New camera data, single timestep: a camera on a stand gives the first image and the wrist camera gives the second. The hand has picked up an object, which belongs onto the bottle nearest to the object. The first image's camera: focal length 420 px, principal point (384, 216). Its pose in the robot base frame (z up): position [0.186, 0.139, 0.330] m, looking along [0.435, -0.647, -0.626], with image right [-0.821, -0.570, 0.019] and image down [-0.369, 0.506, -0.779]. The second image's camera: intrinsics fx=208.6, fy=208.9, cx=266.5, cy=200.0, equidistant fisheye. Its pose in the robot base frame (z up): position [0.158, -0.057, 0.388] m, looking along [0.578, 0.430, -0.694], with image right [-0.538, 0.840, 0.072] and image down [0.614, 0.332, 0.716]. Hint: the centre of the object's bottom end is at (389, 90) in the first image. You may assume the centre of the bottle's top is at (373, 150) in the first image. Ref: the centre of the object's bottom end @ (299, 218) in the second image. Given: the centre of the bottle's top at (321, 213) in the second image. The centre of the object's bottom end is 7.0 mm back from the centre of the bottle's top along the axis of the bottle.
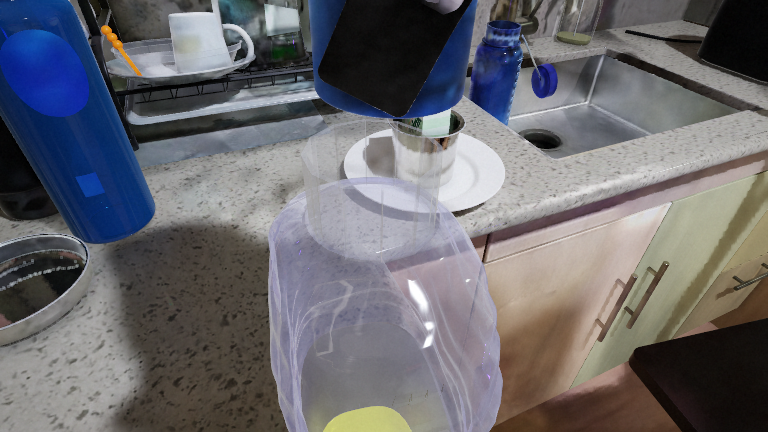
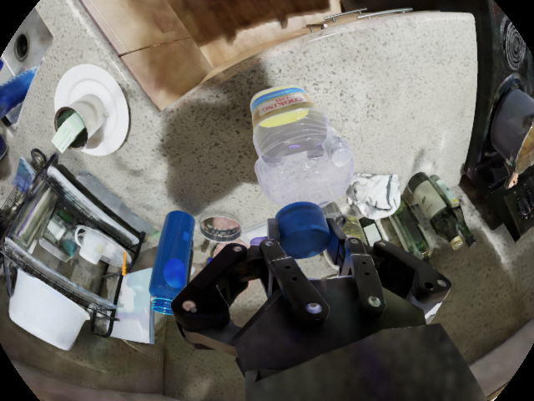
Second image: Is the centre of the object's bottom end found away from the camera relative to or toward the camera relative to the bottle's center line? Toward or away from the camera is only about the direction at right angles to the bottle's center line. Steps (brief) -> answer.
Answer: The second image: leading end at (299, 218), bottle at (321, 213)
The first image: leading end at (389, 90), bottle at (373, 150)
Let g be the gap along the axis, d the offset away from the second image's camera, and s the offset to the right in the second image
s ≈ -19.7 mm
In the second image it looks -1.3 mm out along the axis: 0.79 g + 0.61 d + 0.04 s = -1.3
In the first image it looks 4.5 mm across the axis (right is positive): -0.96 d + 0.27 s = 4.5
Solving: g = 7.2 mm, d = -10.2 mm
So: toward

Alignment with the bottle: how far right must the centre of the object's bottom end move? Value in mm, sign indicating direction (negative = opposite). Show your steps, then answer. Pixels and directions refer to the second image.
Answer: Leading end at (299, 218), bottle at (321, 213)
Gap along the axis ≈ 7.0 mm
Pushed straight on, it lands at (297, 212)
Its miss has a component of 22.9 px left
Scale that way ≈ 1.16 px/mm
Offset = 22.9 / 1.16 = 19.7 mm
So: 19.7

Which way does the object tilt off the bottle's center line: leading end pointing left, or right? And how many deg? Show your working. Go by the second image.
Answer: Leading end at (299, 218)
20 mm back along its center line: (302, 238)
If it were straight, that would be at (303, 238)
The difference has a component of 0.5 px left
At about 1.31 px/mm, that's 0.5 / 1.31 = 0.4 mm
Its back end leans asin(0.4 / 20) = 1° that way, so its leading end points right
So: right, 1°

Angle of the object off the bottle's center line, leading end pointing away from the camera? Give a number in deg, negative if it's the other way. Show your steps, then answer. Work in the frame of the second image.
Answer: If it were straight, the object would be seen about 52° from end-on
It's seen about 51° from end-on
Its back end leans 52 - 51 = 1° toward the camera, so its leading end points away from the camera
So: 1
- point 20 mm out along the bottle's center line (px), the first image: (373, 72)
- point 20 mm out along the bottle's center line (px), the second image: (327, 231)
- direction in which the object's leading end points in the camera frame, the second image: [-0.05, -0.71, 0.70]
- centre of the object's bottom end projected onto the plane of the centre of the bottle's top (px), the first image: (388, 113)

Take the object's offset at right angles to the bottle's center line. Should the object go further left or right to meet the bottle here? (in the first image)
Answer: left

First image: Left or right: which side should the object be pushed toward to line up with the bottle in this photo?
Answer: left
